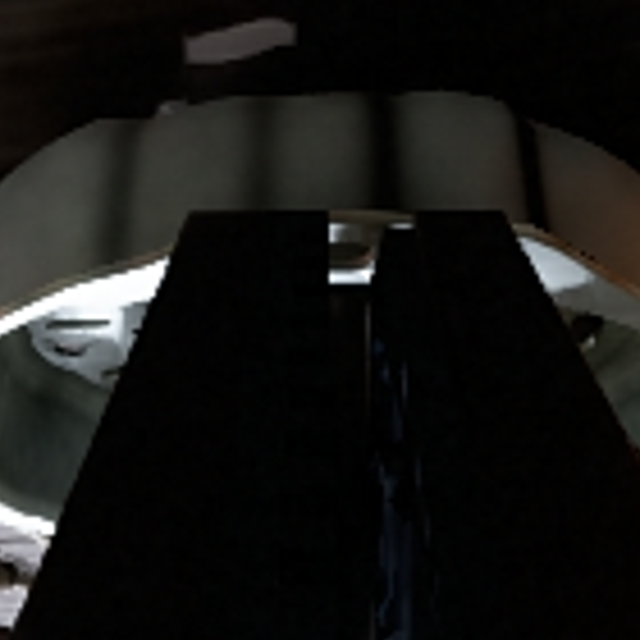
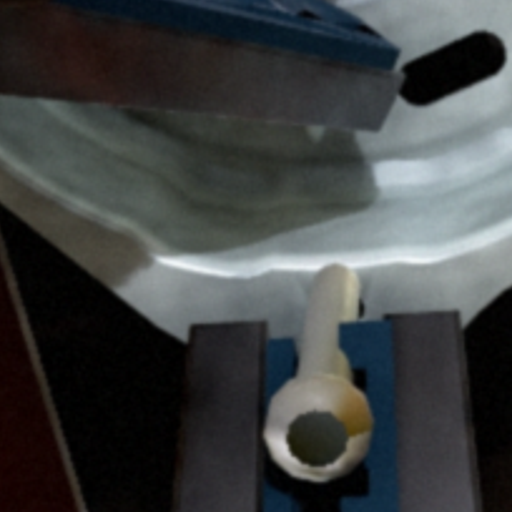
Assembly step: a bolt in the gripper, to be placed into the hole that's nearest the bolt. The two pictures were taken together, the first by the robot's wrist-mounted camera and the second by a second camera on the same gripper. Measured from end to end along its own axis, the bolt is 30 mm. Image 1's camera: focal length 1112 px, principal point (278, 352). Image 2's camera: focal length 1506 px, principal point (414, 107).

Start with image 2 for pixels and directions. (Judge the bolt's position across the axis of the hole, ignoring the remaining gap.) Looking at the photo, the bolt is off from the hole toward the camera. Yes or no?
Yes
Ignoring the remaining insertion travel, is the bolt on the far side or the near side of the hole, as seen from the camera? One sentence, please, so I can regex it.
It is on the near side.
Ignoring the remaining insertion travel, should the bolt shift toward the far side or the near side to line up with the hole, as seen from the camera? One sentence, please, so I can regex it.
It should shift toward the far side.
